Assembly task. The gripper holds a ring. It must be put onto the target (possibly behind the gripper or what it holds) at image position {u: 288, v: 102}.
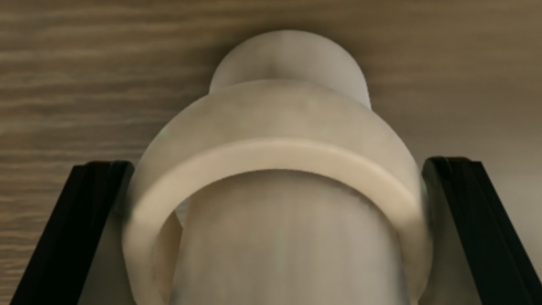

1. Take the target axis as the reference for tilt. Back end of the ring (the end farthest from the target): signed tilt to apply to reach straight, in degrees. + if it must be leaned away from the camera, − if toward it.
6°

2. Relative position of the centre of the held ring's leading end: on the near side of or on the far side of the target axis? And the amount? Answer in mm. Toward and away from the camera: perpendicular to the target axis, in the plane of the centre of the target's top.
0 mm

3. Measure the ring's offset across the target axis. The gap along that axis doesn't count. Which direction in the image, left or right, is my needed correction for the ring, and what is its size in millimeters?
Right, 2 mm

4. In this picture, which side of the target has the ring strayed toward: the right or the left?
It has strayed toward the left.
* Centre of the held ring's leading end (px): (278, 197)
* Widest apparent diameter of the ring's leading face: 269 px
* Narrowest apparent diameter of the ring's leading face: 216 px
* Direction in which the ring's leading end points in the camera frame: [-0.02, -0.54, 0.84]
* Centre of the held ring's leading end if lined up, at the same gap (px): (289, 195)
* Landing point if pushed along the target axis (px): (279, 103)
